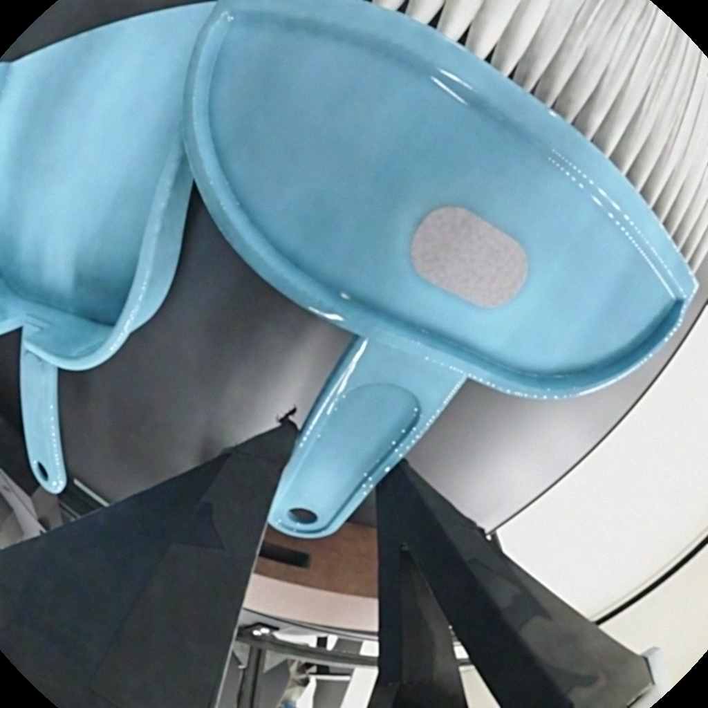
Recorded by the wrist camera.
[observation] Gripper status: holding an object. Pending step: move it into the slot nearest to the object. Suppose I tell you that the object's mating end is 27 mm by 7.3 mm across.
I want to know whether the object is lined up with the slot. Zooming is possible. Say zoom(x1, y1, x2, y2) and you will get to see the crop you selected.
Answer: zoom(190, 260, 510, 580)
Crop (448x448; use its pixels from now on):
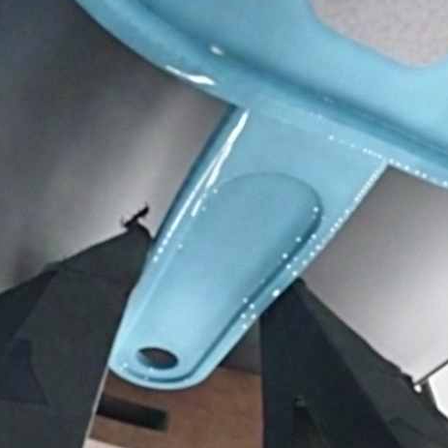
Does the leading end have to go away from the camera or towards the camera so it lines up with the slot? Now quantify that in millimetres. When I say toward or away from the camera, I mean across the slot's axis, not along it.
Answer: away, 0.1 mm
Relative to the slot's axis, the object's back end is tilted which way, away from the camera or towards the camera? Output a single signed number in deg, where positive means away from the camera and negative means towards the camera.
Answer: -4
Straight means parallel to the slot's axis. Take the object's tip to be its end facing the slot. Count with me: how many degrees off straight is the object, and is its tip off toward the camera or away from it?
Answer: 4 degrees, away from the camera.
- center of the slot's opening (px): (121, 410)
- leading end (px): (140, 374)
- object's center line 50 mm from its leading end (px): (220, 268)
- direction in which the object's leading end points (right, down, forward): [-0.44, 0.77, 0.46]
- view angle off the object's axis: 30°
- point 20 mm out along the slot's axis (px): (136, 381)
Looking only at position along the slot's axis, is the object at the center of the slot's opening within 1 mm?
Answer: no
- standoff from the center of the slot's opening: 24.3 mm
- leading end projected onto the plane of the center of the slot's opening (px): (121, 411)
